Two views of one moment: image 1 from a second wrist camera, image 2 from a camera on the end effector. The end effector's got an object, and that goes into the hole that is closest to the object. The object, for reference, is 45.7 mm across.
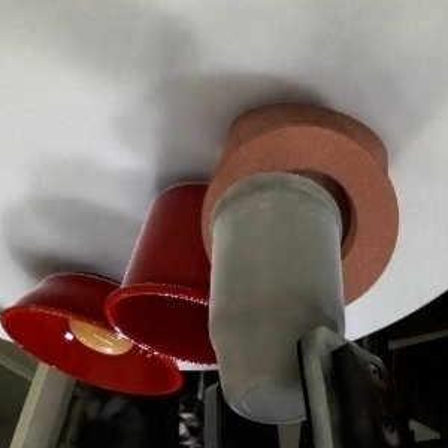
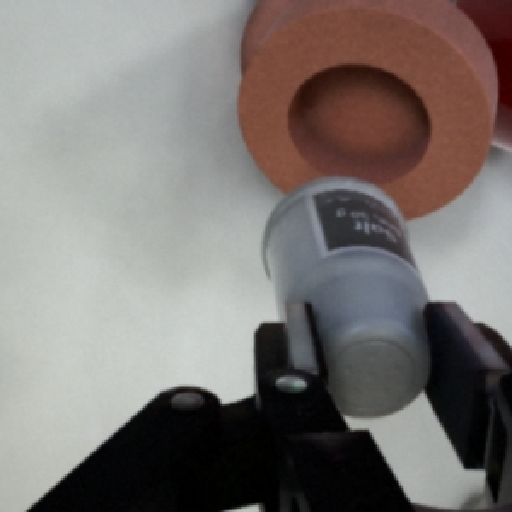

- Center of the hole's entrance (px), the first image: [301, 224]
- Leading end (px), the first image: [275, 225]
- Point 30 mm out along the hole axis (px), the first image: [306, 240]
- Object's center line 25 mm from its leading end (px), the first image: [276, 274]
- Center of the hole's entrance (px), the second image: [356, 129]
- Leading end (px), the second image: [332, 243]
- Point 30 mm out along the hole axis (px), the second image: [336, 182]
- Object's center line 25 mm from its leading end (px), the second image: [343, 279]
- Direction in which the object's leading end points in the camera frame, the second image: [0.03, -0.46, 0.89]
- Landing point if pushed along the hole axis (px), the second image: [361, 163]
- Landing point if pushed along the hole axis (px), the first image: [274, 205]
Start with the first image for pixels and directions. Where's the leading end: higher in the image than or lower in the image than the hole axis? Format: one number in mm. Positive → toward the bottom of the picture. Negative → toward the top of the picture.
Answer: -8.6
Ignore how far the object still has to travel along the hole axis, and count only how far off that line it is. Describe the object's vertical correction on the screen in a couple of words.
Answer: Move it down
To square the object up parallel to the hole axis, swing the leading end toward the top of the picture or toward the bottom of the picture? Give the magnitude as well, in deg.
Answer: 27° down
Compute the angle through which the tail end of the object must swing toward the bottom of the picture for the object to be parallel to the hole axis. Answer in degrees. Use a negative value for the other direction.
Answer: -27
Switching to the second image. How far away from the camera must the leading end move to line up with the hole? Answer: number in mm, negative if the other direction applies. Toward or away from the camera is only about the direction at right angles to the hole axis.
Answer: -13.4
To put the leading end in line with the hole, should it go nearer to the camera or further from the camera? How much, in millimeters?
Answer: 13.4 mm nearer
